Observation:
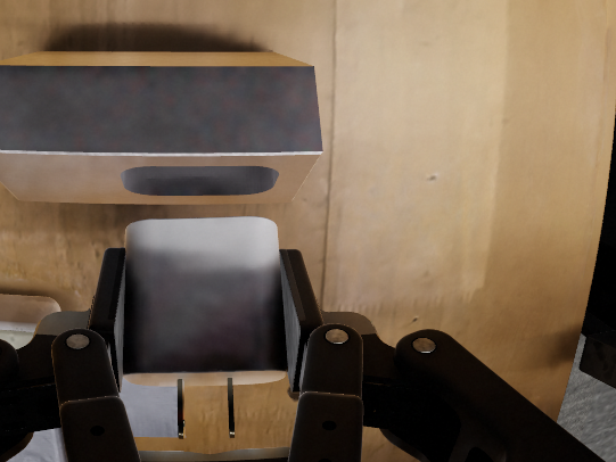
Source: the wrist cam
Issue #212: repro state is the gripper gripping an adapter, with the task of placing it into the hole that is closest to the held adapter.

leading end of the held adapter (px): (201, 235)
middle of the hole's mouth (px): (199, 182)
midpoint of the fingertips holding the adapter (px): (201, 274)
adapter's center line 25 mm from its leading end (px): (203, 319)
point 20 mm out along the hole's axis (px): (200, 251)
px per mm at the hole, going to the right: 3.5
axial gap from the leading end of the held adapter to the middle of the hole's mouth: 14.2 mm
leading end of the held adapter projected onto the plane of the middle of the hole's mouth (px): (200, 188)
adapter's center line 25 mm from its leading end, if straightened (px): (203, 321)
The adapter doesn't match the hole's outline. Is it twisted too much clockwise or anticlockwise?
anticlockwise
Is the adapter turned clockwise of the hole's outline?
No.
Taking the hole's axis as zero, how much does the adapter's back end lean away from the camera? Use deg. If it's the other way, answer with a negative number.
-10
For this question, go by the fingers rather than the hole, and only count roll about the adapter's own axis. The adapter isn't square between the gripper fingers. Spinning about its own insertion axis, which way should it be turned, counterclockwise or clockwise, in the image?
clockwise
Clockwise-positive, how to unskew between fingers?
+4°
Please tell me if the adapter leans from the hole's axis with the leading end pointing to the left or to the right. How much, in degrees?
0 degrees
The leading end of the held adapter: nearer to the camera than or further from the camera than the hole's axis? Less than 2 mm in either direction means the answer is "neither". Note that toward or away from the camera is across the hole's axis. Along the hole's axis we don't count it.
further
